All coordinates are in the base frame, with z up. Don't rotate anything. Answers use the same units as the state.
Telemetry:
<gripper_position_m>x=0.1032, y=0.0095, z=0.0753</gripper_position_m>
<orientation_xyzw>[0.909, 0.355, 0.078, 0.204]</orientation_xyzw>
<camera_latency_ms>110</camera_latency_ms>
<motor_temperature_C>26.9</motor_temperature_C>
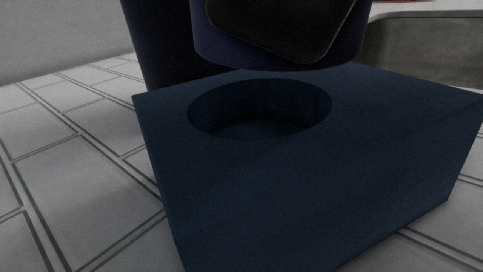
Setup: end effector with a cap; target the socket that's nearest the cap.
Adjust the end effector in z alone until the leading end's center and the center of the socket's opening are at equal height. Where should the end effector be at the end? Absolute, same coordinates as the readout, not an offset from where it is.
x=0.1032, y=0.0095, z=0.0595
